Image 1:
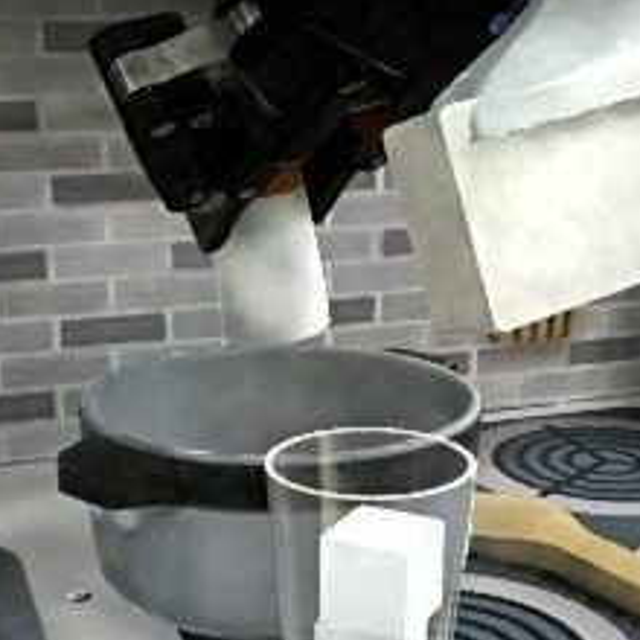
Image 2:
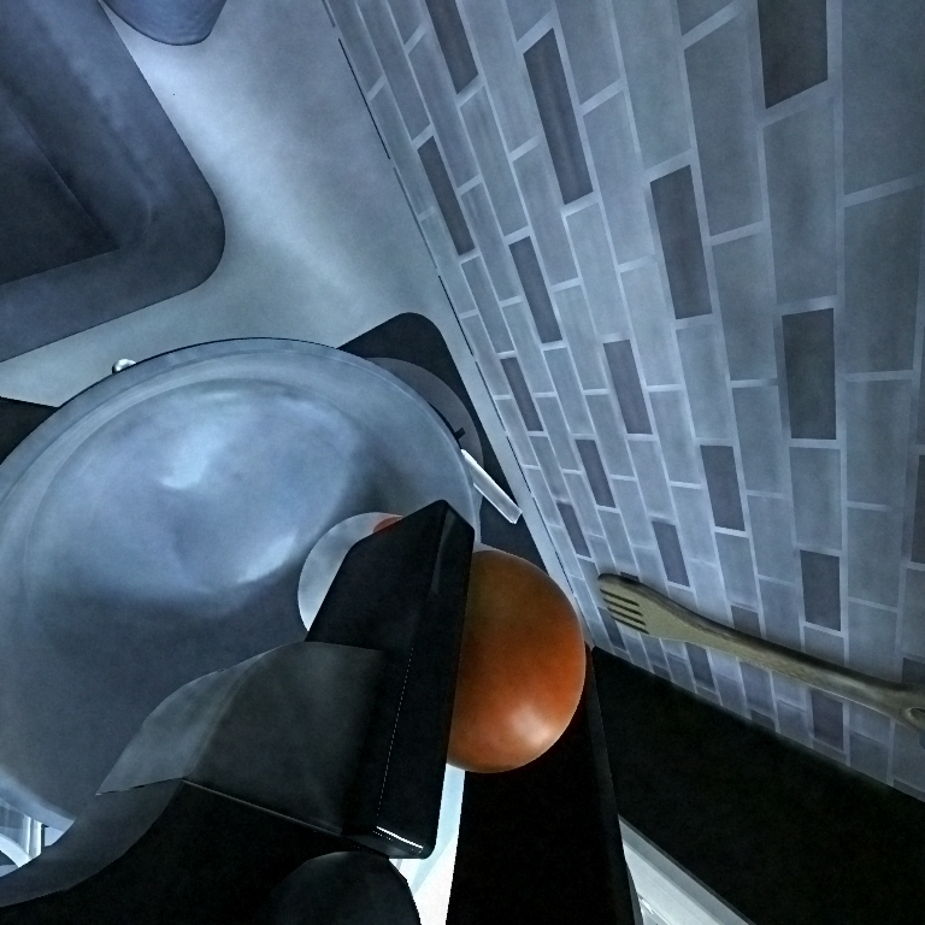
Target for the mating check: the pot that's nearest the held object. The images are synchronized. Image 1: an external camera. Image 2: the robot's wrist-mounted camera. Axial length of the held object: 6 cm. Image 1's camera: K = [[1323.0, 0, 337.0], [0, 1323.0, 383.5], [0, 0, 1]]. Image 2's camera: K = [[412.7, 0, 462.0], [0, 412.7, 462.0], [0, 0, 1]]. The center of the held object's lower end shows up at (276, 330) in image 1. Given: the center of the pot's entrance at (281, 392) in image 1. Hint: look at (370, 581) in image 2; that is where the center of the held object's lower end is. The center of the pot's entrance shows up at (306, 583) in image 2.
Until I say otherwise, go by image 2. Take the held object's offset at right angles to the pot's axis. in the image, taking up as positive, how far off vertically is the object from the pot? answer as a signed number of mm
+3.5 mm

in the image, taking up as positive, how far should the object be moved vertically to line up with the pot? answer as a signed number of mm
-3.5 mm

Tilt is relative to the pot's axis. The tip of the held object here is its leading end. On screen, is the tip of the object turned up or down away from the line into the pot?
down

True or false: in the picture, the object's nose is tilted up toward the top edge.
False

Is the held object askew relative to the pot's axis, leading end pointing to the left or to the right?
right

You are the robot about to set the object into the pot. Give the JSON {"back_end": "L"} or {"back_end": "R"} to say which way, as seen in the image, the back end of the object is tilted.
{"back_end": "L"}
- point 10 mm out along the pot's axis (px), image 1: (281, 361)
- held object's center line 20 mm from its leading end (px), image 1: (268, 269)
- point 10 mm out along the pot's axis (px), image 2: (320, 596)
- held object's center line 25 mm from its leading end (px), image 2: (418, 610)
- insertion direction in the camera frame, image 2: [-0.64, -0.08, 0.77]
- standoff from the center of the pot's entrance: 17.7 mm
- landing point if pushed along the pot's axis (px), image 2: (340, 562)
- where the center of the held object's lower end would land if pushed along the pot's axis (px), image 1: (277, 383)
